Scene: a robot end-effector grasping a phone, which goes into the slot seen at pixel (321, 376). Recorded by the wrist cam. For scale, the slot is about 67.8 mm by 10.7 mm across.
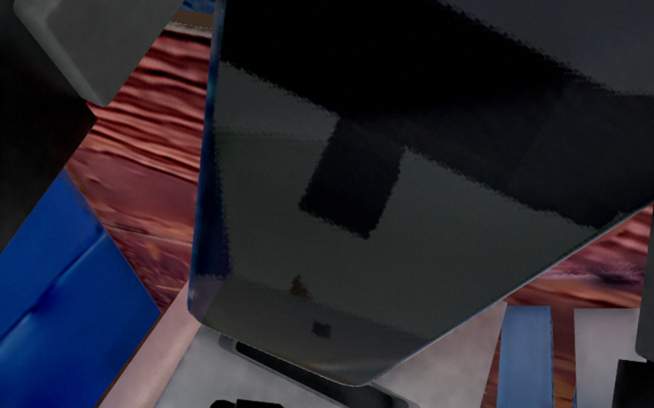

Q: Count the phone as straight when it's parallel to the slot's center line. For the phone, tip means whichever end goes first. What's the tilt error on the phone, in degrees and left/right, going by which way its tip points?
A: 12° left
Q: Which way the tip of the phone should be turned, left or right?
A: It should be turned to the right.
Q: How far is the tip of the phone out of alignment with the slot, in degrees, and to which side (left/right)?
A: 12 degrees, left
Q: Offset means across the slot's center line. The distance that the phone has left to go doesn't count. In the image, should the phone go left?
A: No
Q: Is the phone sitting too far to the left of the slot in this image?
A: Yes
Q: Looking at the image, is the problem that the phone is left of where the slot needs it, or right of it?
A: It's left of it.
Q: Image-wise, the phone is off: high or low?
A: High
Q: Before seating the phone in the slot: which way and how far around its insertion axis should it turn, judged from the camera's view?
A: clockwise 4°
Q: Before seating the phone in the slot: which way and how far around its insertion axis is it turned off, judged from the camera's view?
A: counterclockwise 4°
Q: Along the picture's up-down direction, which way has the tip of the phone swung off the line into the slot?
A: Downward
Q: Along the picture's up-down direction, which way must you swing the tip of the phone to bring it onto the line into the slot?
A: Upward
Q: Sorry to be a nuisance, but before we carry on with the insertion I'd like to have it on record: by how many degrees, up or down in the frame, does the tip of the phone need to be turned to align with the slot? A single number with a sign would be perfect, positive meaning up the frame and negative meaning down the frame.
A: +20°
